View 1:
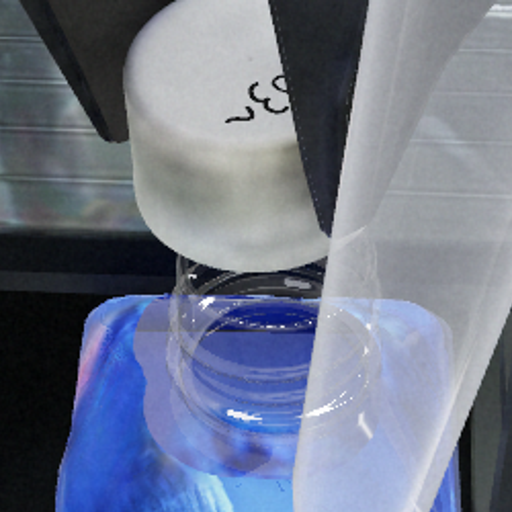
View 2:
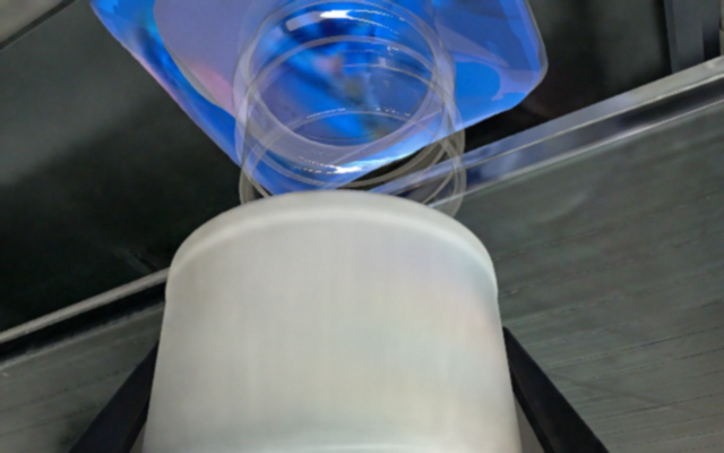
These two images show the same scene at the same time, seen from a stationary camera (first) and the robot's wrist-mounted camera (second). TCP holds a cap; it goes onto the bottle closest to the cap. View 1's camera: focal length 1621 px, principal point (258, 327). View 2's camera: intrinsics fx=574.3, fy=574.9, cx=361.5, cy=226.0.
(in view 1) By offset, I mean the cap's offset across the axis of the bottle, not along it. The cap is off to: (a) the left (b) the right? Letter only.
a
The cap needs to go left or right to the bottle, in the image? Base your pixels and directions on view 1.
Right
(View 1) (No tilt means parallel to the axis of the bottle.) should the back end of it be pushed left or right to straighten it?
right
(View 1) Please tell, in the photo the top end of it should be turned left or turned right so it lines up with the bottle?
right
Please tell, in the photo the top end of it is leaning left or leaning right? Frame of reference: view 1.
left
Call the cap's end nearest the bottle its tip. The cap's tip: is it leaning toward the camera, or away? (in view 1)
away
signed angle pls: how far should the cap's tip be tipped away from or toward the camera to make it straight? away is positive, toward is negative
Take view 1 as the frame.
-4°
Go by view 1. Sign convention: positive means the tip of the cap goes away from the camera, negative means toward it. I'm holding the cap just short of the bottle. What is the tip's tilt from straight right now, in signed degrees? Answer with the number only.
4
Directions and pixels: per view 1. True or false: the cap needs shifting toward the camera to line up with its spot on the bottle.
True
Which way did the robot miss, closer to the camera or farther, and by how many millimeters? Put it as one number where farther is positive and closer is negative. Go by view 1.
+1 mm
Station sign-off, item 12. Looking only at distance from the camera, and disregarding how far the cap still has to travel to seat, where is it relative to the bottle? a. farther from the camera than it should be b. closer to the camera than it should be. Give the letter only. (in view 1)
a
